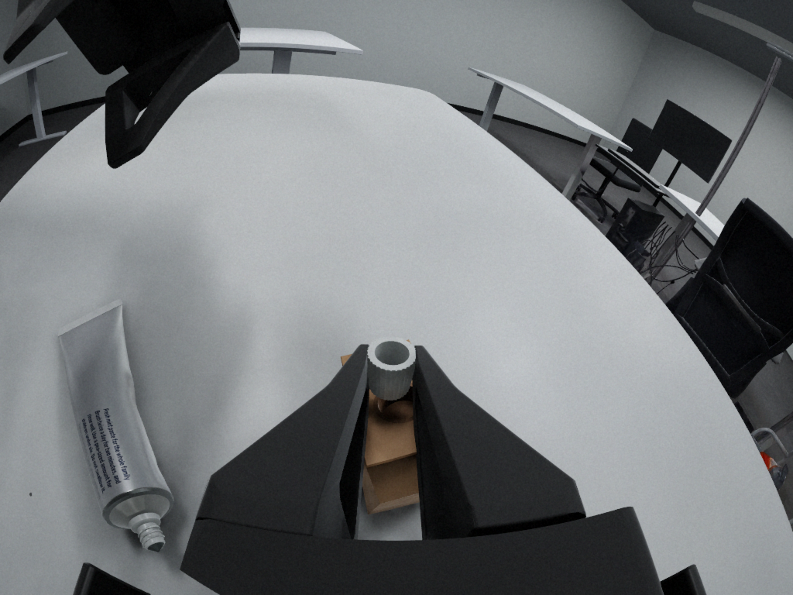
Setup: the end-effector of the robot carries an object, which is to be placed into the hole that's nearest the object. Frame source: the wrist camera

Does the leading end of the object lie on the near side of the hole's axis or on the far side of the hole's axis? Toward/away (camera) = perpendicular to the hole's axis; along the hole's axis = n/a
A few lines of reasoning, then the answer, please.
Leading end at (389, 385), hole at (400, 401)
Gap along the axis ≈ 8.5 mm
Pushed straight in, it lands at (391, 401)
Its miss has a component of 1.6 px to the far side
Scale that way ≈ 2.1 px/mm
Offset = 1.6 / 2.1 = 0.8 mm
=> far side
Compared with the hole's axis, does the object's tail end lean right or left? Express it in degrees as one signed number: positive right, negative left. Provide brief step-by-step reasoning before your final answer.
Leading end at (389, 385)
10 mm back along its center line: (390, 366)
If it were straight, that would be at (385, 365)
The difference has a component of 5.2 px right
At about 3.06 px/mm, that's 5.2 / 3.06 = 1.7 mm
Its tail end leans asin(1.7 / 10) = 10° that way, so its leading end points left
=> 10
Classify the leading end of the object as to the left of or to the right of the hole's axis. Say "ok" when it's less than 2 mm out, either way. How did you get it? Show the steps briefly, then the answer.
Leading end at (389, 385), hole at (400, 401)
Gap along the axis ≈ 8.5 mm
Pushed straight in, it lands at (391, 401)
Its miss has a component of 8.3 px left
Scale that way ≈ 2.76 px/mm
Offset = 8.3 / 2.76 = 3.0 mm
=> left
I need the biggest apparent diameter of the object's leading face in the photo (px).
41 px
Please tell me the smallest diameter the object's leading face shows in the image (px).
31 px
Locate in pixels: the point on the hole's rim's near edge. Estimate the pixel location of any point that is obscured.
(403, 419)
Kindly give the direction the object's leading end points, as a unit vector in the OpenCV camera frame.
[-0.07, 0.82, 0.57]
